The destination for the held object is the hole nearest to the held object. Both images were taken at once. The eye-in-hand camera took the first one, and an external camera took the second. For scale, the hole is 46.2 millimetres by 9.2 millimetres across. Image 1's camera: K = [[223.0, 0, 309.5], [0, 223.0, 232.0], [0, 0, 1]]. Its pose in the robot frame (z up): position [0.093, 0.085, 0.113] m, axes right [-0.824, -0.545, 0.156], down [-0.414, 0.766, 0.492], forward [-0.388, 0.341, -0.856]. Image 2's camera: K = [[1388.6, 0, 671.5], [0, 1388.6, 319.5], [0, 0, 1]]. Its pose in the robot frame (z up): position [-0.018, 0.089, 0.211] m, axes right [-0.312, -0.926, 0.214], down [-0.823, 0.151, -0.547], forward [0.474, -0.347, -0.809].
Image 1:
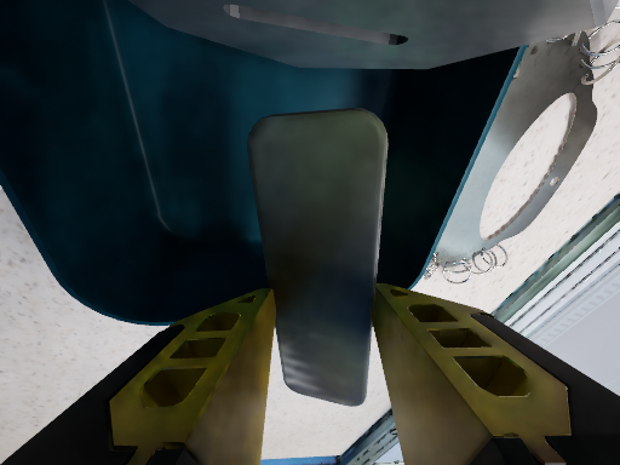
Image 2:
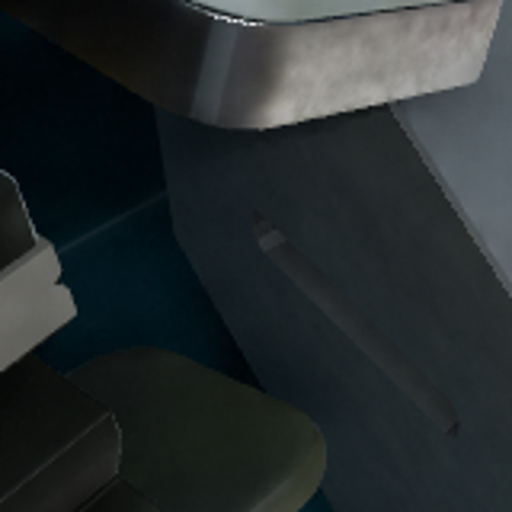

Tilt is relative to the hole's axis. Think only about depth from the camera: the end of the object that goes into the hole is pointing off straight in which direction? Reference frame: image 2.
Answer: Away from the camera
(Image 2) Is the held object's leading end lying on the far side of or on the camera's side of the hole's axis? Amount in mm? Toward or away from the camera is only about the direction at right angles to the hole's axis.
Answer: camera's side, 0.1 mm
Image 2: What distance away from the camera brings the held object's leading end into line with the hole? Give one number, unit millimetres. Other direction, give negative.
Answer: 0.1
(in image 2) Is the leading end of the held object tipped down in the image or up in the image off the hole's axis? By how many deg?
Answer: up, 5°
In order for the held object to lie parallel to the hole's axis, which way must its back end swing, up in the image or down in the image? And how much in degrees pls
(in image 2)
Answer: up, 5°
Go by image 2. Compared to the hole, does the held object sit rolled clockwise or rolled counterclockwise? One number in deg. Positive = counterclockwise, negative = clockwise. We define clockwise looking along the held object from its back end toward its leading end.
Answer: 22
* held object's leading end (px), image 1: (311, 111)
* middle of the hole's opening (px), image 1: (320, 27)
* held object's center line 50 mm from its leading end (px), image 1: (317, 259)
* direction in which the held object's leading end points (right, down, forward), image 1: [-0.05, -0.91, -0.41]
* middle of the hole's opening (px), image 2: (351, 321)
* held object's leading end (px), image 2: (240, 390)
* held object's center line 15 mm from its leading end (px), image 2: (154, 456)
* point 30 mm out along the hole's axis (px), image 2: (170, 438)
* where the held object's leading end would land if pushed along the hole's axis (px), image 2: (350, 319)
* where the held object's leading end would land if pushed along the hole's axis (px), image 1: (319, 26)
